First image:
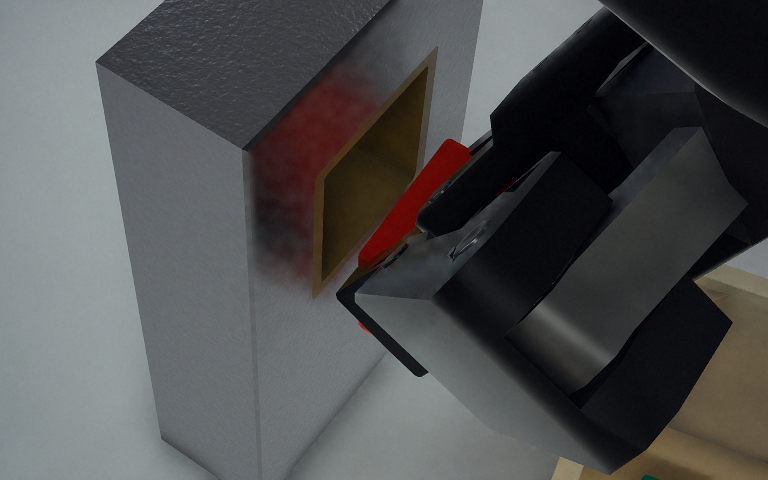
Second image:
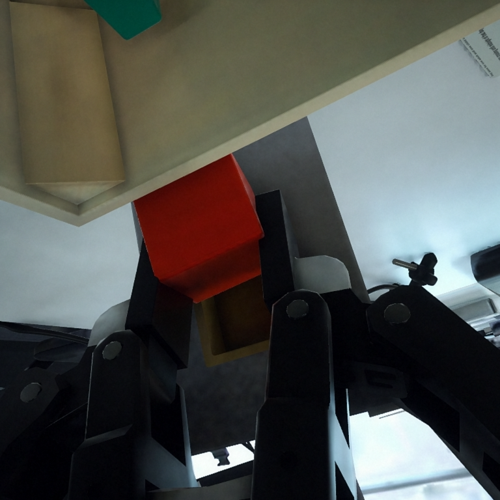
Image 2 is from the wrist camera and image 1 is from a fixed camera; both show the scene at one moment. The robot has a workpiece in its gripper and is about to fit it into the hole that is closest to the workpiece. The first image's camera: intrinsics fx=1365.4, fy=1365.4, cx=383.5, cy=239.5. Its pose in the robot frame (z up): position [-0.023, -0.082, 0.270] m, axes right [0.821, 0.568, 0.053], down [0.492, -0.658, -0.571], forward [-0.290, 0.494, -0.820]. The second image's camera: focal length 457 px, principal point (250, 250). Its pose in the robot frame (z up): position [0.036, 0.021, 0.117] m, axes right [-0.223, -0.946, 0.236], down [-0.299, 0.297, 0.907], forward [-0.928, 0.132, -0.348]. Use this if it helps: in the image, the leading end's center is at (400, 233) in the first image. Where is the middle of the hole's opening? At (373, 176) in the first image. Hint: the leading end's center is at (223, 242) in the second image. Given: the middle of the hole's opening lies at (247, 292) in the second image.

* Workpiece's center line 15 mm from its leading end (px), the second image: (207, 225)
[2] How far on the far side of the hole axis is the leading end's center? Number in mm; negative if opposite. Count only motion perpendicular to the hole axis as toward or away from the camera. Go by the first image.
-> 15
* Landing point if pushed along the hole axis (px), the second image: (228, 247)
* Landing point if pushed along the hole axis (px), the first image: (377, 220)
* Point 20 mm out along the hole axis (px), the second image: (231, 277)
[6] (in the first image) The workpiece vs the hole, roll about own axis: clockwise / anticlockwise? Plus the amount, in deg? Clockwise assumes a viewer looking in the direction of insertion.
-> Anticlockwise, 6.7°
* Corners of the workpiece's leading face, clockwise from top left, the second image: (169, 222), (250, 184), (284, 266), (195, 304)
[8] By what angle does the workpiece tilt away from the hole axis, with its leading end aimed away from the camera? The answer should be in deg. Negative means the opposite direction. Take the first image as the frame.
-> -2.4
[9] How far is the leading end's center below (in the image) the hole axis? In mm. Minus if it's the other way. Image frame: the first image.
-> 6
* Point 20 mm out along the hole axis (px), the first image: (468, 231)
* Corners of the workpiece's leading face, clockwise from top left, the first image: (447, 134), (438, 216), (355, 327), (355, 253)
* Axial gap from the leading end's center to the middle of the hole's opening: 5 mm
